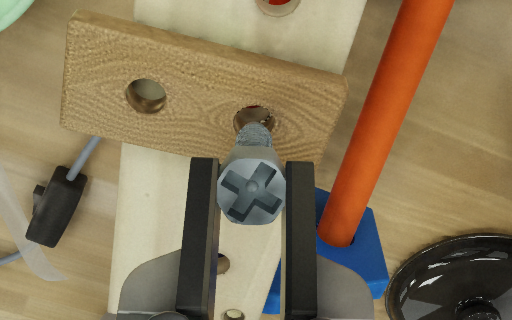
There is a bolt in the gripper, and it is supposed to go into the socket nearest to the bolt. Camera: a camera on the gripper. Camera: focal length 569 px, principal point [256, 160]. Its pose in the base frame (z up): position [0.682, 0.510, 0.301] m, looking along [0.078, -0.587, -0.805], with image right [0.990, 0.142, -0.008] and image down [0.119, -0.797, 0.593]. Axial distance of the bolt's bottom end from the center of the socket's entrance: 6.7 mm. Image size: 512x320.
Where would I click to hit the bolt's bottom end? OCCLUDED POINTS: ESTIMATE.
[254, 133]
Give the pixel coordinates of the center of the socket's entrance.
[254, 123]
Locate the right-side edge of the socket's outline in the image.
[274, 123]
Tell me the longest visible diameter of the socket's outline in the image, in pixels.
40
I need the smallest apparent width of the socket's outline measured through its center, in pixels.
34
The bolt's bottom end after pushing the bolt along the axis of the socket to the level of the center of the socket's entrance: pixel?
[254, 122]
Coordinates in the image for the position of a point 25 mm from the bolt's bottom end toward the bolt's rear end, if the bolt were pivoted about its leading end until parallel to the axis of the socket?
[253, 181]
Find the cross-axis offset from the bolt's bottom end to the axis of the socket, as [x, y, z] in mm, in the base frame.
[0.0, -0.4, 0.0]
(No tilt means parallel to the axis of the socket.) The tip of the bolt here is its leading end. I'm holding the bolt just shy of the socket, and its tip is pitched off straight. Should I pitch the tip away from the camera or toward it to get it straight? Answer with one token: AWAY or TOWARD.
TOWARD
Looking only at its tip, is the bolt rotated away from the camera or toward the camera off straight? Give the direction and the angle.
Away from the camera, 18°
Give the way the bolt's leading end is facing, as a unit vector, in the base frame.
[0.05, -0.31, -0.95]
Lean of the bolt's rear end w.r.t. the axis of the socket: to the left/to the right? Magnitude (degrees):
0°
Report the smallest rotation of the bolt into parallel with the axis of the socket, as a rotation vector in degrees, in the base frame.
[18, 3, 0]
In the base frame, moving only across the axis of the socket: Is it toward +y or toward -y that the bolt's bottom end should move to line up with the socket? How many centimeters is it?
0.0 cm
